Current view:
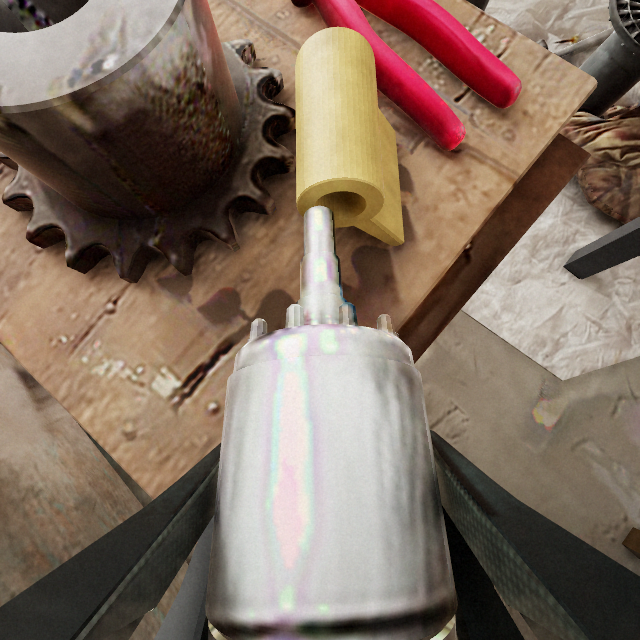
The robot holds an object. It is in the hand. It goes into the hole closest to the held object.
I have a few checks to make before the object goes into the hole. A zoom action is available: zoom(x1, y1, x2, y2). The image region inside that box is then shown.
zoom(220, 130, 450, 360)
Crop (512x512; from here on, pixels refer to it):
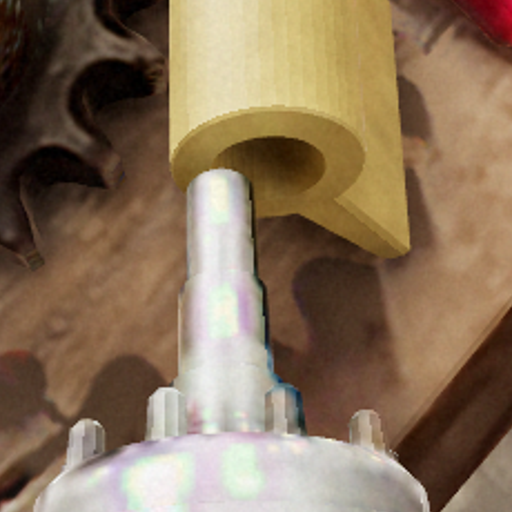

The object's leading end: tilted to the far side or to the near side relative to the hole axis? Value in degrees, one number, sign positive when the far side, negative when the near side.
13.1

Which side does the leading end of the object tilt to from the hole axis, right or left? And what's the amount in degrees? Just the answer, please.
left, 0.8°

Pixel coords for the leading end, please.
[220, 190]

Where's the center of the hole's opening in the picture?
[267, 170]

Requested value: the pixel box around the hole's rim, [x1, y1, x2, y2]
[209, 136, 326, 200]

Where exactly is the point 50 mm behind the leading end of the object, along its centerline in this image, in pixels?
[229, 471]

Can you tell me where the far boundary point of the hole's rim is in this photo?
[266, 200]

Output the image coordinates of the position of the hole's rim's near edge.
[268, 136]

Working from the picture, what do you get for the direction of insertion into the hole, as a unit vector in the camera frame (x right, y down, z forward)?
[-0.02, -0.98, 0.20]

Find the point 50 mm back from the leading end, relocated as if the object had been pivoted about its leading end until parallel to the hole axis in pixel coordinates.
[227, 489]

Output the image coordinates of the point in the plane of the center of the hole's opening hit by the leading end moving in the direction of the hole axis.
[220, 172]
